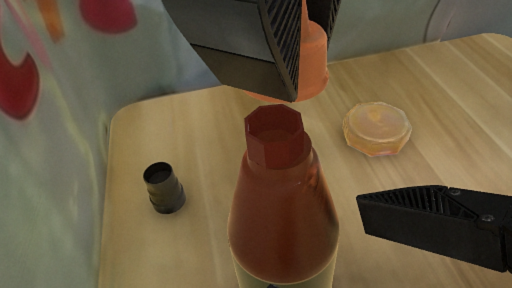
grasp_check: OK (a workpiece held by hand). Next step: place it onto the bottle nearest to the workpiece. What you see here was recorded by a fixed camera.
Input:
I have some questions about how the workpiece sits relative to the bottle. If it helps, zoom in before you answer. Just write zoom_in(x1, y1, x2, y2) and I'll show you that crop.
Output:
zoom_in(200, 40, 340, 180)
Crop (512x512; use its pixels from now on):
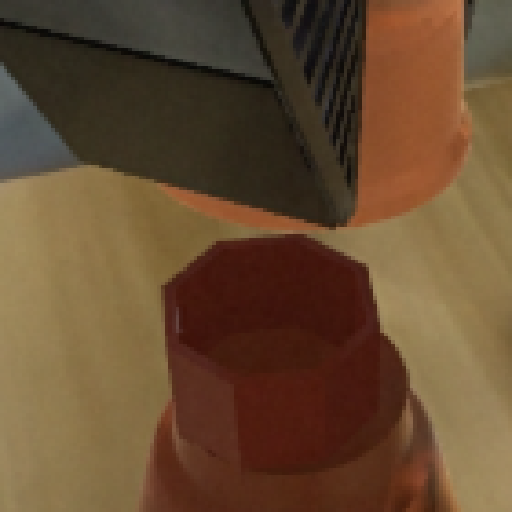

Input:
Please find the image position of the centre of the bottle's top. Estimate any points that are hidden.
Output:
x=268, y=305

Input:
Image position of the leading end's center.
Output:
x=302, y=140

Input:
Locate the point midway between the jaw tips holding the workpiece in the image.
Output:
x=282, y=93

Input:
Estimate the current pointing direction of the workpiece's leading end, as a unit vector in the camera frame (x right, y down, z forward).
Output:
[0.03, 0.75, 0.66]

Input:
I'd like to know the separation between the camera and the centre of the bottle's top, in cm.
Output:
14.7 cm

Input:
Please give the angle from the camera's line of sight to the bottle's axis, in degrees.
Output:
47°

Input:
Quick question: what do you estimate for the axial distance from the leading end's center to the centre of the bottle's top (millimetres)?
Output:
22.1 mm

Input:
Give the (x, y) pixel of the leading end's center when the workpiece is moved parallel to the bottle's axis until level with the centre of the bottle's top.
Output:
x=307, y=304

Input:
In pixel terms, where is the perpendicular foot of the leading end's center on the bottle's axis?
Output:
x=259, y=141

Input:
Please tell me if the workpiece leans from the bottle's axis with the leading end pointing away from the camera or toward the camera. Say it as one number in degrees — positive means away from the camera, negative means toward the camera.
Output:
-6

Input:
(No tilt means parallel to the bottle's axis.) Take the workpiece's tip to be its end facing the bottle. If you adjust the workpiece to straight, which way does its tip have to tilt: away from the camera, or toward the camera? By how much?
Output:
Away from the camera, 6 degrees

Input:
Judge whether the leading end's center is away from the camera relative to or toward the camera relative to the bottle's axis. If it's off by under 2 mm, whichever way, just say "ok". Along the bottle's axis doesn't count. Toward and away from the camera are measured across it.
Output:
ok

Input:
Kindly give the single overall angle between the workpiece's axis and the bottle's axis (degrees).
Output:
6°
